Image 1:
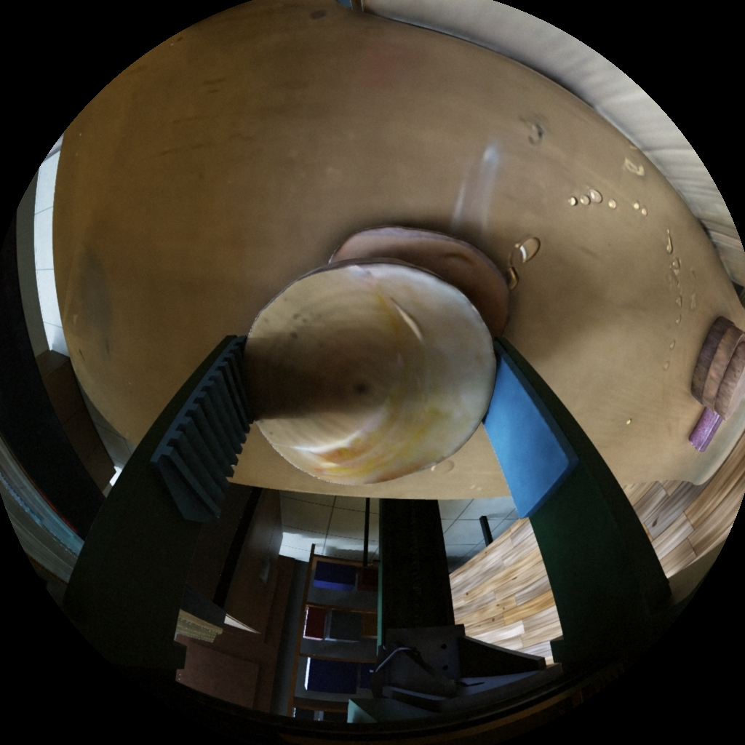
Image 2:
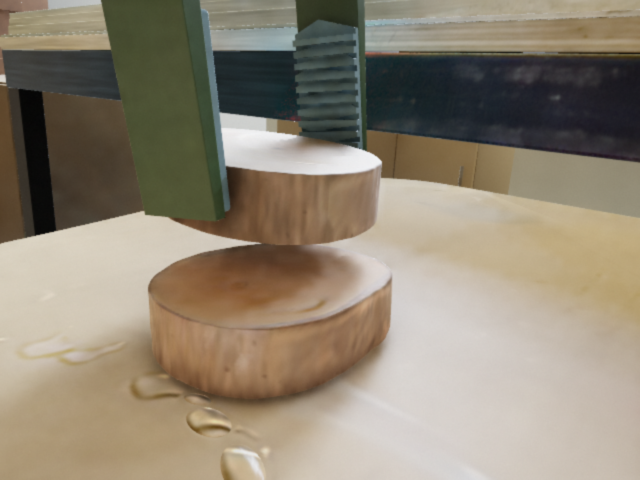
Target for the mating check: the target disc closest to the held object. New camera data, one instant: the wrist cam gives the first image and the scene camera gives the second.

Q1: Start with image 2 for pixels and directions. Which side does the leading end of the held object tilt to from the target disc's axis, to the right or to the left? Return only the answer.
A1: left
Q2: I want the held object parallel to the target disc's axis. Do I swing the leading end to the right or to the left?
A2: right
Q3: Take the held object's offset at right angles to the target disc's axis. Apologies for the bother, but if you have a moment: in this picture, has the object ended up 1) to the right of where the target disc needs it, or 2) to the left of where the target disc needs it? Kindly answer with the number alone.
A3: 2
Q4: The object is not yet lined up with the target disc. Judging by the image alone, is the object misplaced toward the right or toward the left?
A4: Toward the left
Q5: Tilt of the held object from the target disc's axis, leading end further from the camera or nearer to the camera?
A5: further
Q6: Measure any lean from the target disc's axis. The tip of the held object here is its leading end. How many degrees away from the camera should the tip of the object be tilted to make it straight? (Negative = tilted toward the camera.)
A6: -2°
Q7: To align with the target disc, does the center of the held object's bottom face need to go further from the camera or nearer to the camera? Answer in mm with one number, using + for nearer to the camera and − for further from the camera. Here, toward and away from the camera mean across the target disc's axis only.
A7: 24.3
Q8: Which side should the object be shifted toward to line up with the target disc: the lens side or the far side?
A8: the lens side
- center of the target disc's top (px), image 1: x=420, y=306
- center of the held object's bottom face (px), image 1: x=369, y=368
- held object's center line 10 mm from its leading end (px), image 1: x=368, y=381
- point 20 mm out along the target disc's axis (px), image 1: x=430, y=324
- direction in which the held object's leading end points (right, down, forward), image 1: [0.03, -0.42, 0.91]
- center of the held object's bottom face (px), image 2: x=264, y=205
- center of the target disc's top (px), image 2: x=278, y=276
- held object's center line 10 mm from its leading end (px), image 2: x=267, y=174
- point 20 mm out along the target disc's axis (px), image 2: x=280, y=207
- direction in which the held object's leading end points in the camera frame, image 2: [-0.12, 0.94, 0.32]
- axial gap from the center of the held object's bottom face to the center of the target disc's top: 14.7 mm
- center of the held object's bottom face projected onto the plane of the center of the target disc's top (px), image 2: x=263, y=249
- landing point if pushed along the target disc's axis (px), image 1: x=370, y=349
